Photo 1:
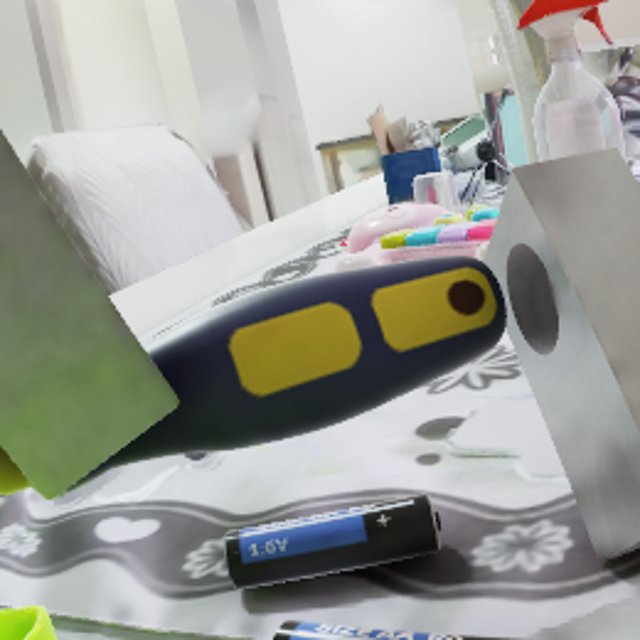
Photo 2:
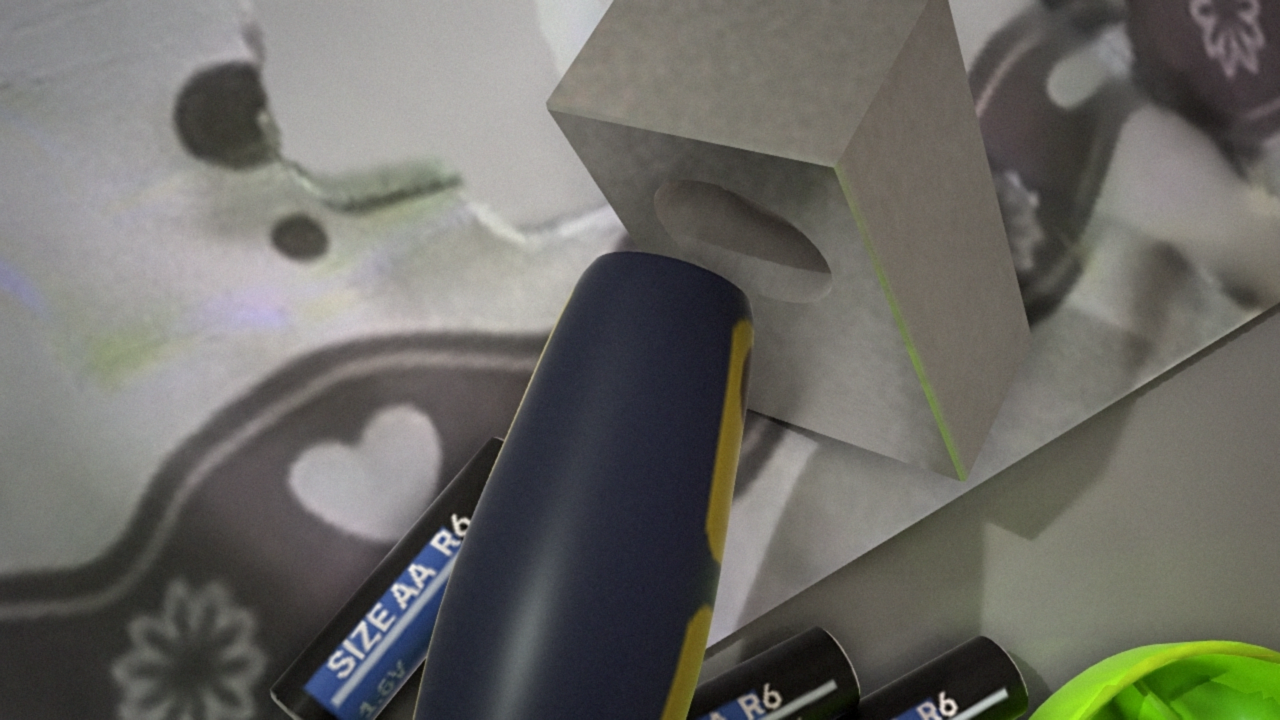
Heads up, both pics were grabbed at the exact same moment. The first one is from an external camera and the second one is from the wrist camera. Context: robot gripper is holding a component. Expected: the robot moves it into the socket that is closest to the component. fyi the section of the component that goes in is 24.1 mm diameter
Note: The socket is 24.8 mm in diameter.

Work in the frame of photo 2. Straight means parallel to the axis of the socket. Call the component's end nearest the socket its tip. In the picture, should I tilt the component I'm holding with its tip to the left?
No

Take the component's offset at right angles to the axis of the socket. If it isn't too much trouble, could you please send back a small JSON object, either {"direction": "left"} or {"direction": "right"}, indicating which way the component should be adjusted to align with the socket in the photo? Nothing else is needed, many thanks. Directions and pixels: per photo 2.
{"direction": "right"}

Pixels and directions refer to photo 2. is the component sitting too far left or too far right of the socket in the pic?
too far left

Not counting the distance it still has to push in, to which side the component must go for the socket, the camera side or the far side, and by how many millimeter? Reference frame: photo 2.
To the far side, 2 mm.

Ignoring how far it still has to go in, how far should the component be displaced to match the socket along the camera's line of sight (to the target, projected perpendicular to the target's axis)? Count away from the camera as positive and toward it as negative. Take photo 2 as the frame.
+2 mm
